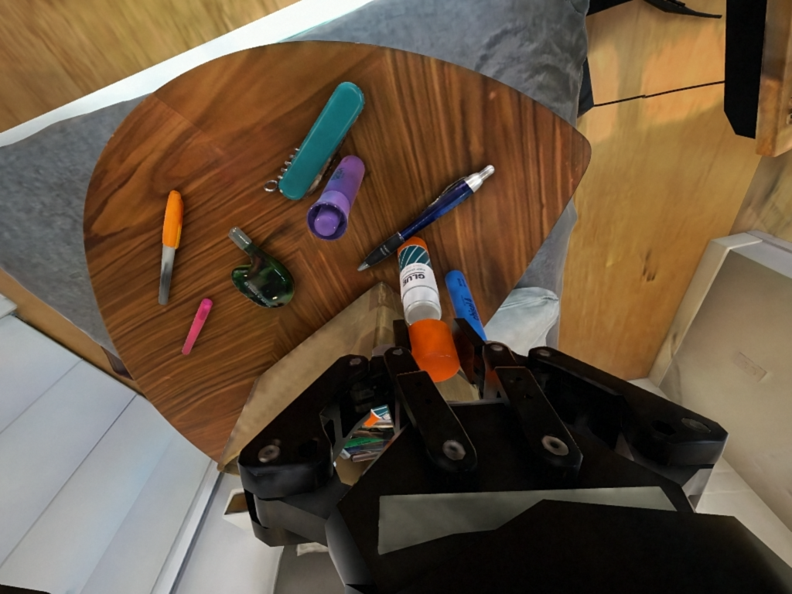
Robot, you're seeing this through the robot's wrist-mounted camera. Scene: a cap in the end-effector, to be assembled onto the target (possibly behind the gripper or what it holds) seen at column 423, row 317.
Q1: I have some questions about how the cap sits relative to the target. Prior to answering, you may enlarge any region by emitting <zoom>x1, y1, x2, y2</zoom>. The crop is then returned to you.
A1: <zoom>390, 290, 520, 420</zoom>
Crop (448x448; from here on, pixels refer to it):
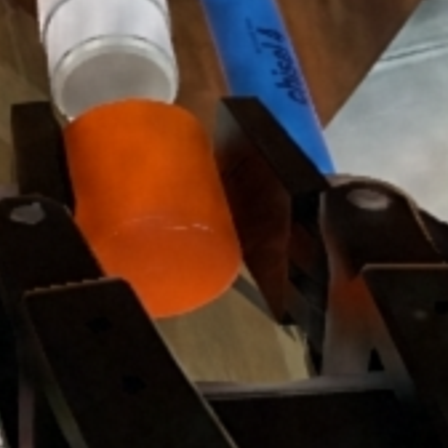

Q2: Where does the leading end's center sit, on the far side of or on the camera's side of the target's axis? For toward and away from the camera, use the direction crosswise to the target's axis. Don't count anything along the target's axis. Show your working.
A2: Leading end at x=129, y=151, target at x=117, y=94
Gap along the axis ≈ 17.4 mm
Pushed straight on, it lands at x=119, y=88
Its miss has a component of 6.1 px towards the camera
Scale that way ≈ 4.02 px/mm
Offset = 6.1 / 4.02 = 1.5 mm
So: camera's side

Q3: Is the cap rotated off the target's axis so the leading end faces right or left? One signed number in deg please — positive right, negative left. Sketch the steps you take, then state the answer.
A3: Leading end at x=129, y=151
20 mm back along its center line: x=147, y=247
If it were straight, that would be at x=142, y=239
The difference has a component of 3.2 px right
At about 6.31 px/mm, that's 3.2 / 6.31 = 0.5 mm
Its tail end leans asin(0.5 / 20) = 1° that way, so its leading end points left
So: -1

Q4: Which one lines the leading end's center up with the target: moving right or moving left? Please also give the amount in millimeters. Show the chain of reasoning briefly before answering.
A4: Leading end at x=129, y=151, target at x=117, y=94
Gap along the axis ≈ 17.4 mm
Pushed straight on, it lands at x=119, y=88
Its miss has a component of 2.7 px right
Scale that way ≈ 5.28 px/mm
Offset = 2.7 / 5.28 = 0.5 mm
So: left, 0.5 mm

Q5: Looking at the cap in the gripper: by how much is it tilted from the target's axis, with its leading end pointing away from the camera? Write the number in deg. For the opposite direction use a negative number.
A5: -6

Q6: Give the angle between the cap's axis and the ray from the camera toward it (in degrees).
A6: 50°

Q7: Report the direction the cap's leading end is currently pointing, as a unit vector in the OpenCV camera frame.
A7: [-0.06, -0.67, 0.74]
